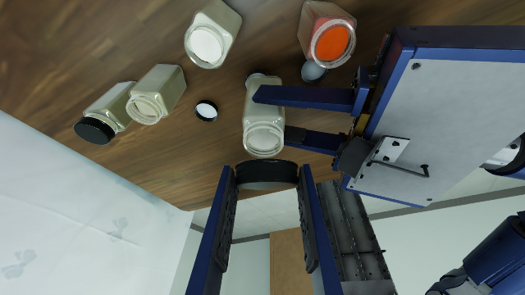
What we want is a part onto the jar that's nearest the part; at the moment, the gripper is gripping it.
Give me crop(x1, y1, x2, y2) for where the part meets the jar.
crop(170, 40, 360, 230)
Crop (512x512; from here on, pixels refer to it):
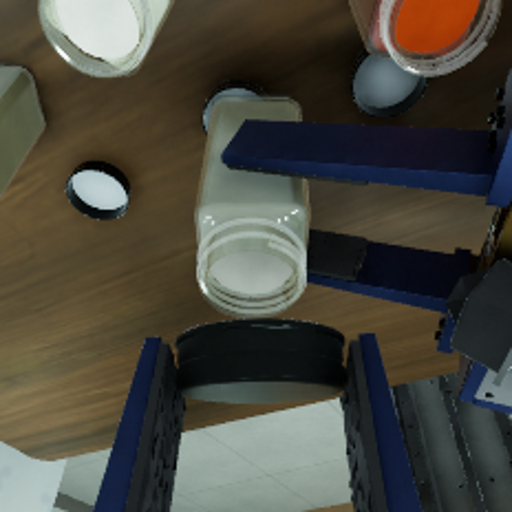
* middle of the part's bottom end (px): [259, 341]
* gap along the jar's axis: 39.4 mm

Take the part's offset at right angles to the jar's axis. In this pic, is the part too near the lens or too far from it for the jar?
Too near

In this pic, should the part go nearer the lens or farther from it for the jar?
Farther
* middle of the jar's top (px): [251, 287]

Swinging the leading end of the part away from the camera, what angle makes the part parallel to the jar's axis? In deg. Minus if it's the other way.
23

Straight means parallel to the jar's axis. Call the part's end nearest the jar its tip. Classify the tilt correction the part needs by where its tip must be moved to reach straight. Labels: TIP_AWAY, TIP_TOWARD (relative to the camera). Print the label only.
TIP_AWAY
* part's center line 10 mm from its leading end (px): [260, 382]
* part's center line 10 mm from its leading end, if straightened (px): [259, 376]
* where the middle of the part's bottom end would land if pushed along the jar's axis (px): [260, 236]
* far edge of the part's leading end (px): [257, 358]
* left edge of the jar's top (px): [197, 286]
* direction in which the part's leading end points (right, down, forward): [-0.01, -0.94, 0.34]
